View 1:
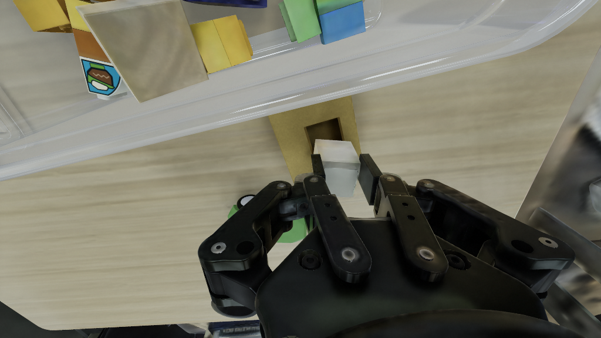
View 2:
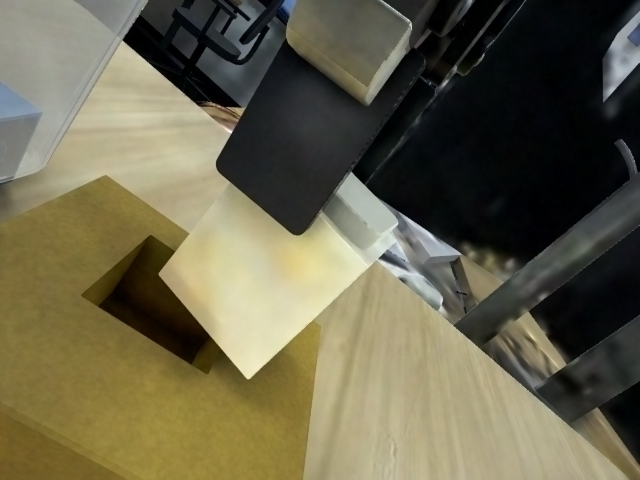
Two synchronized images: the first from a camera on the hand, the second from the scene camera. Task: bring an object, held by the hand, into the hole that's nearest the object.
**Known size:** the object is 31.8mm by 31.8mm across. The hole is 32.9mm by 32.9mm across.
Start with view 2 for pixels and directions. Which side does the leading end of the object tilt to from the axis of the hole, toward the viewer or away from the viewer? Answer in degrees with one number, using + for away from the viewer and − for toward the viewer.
-1
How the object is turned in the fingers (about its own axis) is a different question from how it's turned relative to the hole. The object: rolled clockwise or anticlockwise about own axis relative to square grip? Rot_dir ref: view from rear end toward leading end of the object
clockwise
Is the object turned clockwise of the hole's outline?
Yes.
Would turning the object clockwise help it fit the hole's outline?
No.
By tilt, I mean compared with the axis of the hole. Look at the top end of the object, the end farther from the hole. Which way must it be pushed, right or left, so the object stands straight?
Left
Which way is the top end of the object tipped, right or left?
It's tipped right.
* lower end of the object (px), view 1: (330, 155)
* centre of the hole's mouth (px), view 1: (325, 138)
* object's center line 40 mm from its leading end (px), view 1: (337, 181)
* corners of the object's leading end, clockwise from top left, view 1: (315, 138), (350, 141), (344, 171), (311, 169)
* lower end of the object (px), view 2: (238, 304)
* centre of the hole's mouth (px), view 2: (176, 296)
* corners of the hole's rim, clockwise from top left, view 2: (80, 295), (150, 234), (243, 298), (207, 375)
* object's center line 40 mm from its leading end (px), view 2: (341, 195)
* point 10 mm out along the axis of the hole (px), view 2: (195, 271)
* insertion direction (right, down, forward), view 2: [-0.62, 0.69, 0.37]
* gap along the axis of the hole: 8.8 mm
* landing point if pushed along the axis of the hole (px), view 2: (220, 325)
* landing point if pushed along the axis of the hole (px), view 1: (329, 151)
